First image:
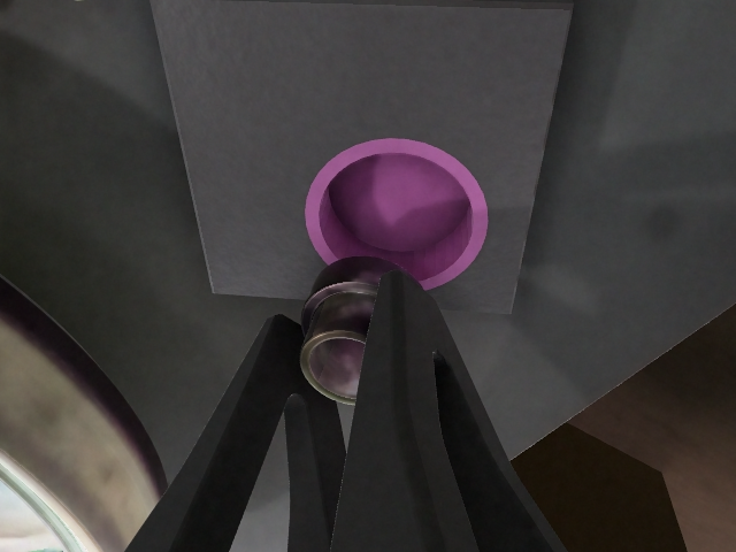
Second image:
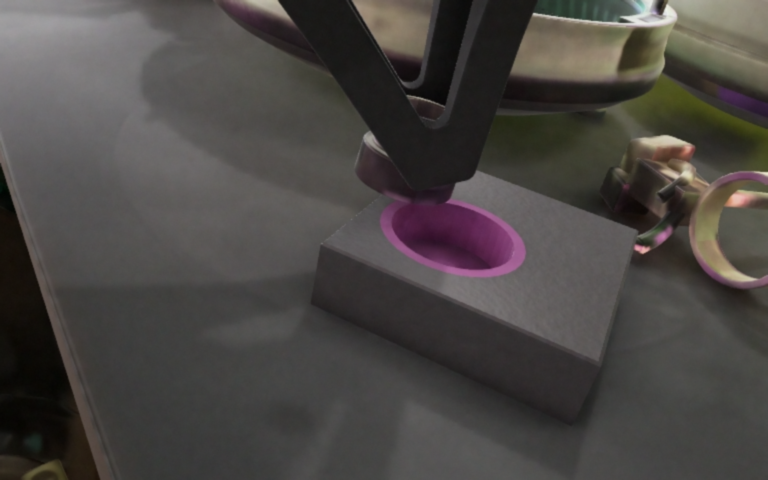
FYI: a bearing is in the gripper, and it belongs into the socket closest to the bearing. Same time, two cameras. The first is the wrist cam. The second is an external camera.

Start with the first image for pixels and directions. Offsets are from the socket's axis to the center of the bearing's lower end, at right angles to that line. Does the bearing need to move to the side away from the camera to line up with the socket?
No
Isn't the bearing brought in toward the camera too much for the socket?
No
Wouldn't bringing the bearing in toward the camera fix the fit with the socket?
Yes
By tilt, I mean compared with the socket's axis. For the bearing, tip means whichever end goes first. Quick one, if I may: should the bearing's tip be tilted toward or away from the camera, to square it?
Toward
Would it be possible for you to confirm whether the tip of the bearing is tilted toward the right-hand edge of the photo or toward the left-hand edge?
It is tilted toward the right-hand edge.
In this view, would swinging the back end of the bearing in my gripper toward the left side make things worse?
Yes
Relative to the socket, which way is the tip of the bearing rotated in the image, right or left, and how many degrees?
Right, 6 degrees
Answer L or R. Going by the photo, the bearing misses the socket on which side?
L
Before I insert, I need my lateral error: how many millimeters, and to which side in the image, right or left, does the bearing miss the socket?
2.5 mm, left
